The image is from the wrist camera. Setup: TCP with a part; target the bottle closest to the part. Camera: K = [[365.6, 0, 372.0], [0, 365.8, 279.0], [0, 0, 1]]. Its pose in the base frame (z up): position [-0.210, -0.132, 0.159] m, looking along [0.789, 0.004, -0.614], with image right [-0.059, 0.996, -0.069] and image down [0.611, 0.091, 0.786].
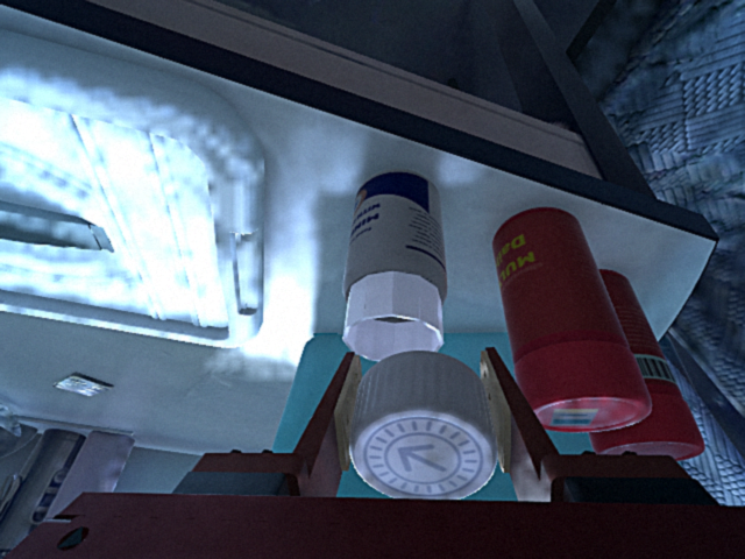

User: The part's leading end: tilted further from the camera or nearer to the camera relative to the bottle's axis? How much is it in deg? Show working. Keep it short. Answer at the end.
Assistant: If it were straight, the part would be seen about 70° from end-on
It's seen about 45° from end-on
Its rear end leans 70 - 45 = 25° nearer to the camera, so its leading end points further from the camera
Answer: Further, 25°
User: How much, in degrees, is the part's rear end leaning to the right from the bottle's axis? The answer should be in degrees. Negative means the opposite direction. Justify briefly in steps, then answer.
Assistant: Leading end at (420, 401)
20 mm back along its center line: (421, 449)
If it were straight, that would be at (421, 461)
The difference has a component of 0.7 px to the left
At about 3.14 px/mm, that's 0.7 / 3.14 = 0.2 mm
Its rear end leans asin(0.2 / 20) = 1° that way, so its leading end points to the right
Answer: -1
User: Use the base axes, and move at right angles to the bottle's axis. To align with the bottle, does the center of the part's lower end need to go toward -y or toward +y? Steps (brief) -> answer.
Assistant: Move to the right ≈ -11.1 mm, along [-0.12, 0.99, 0.00]
Move further from the camera ≈ -0.4 mm, along [0.99, 0.12, 0.00]
y: -11.1 × 0.99 + -0.4 × 0.12 = -11.0 mm
Answer: -y
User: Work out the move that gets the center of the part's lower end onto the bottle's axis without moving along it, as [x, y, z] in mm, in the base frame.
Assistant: [1.0, -11.1, 0.0]
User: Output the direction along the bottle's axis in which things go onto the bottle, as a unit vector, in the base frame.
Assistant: [0.00, 0.00, -1.00]
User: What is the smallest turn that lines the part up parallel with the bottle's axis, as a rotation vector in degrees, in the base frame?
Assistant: [-4, 25, 0]
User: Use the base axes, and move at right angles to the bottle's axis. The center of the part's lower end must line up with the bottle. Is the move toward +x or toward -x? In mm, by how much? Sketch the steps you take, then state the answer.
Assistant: Move to the right ≈ -11.1 mm, along [-0.12, 0.99, 0.00]
Move further from the camera ≈ -0.4 mm, along [0.99, 0.12, 0.00]
x: -11.1 × -0.12 + -0.4 × 0.99 = 0.9 mm
Answer: +x, 0.9 mm
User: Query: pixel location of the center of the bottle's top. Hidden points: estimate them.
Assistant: (392, 341)
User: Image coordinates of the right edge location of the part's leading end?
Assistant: (486, 405)
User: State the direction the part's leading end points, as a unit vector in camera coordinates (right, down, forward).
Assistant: [0.10, -0.45, 0.89]
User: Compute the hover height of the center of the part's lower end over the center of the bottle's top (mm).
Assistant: 23.7 mm
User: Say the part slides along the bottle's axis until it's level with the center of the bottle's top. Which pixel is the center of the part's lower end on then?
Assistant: (420, 343)
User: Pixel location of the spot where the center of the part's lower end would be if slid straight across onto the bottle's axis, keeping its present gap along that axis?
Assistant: (390, 399)
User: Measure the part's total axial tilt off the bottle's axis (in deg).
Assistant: 25°
